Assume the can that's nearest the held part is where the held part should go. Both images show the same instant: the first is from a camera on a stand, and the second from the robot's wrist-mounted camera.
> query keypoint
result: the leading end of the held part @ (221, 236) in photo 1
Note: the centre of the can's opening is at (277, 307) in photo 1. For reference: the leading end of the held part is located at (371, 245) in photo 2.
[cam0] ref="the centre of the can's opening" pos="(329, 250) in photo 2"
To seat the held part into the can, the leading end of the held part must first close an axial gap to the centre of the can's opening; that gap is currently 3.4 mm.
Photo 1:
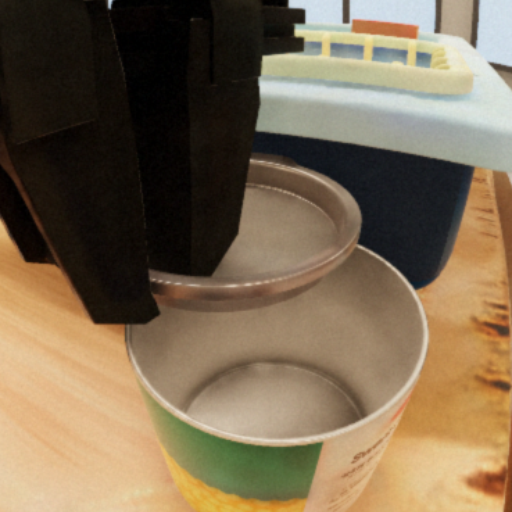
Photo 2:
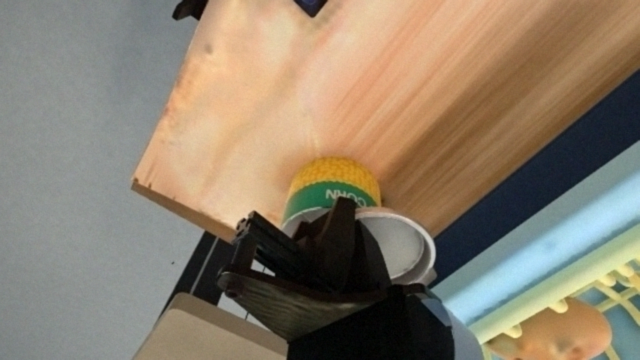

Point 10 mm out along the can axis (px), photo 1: (278, 266)
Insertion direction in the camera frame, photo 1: [0.06, 0.83, 0.55]
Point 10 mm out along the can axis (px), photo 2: (328, 263)
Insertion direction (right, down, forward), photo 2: [0.09, -0.55, 0.83]
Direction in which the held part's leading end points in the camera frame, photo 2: [0.06, -0.59, 0.81]
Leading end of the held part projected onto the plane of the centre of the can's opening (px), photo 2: (371, 241)
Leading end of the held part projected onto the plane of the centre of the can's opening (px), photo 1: (222, 248)

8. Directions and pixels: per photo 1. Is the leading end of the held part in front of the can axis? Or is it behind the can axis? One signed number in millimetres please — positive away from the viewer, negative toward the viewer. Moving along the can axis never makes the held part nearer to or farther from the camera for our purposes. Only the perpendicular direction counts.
21.2

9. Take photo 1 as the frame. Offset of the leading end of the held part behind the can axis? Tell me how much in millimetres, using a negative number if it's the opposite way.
21.2

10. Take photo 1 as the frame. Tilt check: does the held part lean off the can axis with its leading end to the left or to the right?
Left

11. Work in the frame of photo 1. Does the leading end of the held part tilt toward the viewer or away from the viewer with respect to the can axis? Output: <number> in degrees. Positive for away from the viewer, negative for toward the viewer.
-2

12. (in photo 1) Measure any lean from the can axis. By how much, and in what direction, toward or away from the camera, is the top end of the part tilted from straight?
2° away from the camera

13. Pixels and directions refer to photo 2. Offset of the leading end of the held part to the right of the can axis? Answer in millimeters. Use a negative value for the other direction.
22.8

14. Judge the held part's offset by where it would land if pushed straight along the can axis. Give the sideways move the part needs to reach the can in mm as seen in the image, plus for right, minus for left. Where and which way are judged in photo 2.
-22.8 mm
